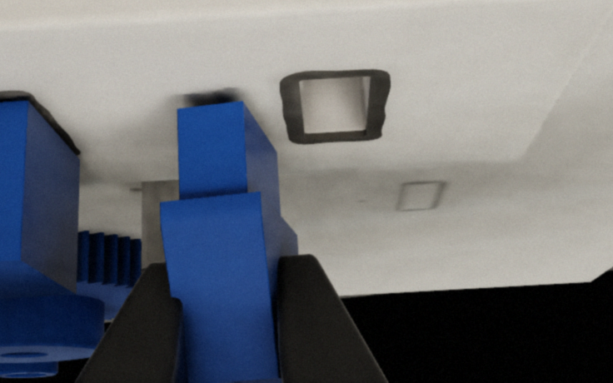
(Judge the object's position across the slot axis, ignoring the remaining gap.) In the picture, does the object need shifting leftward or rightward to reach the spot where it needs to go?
It needs shifting rightward.

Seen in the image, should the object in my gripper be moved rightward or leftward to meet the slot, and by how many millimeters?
Rightward, 11.5 mm

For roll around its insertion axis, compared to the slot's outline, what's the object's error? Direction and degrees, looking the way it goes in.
Counterclockwise 7°

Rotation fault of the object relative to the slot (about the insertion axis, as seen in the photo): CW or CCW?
CCW

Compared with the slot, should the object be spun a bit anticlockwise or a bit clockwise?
clockwise

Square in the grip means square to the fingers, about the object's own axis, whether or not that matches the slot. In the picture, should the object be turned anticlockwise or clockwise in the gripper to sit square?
clockwise
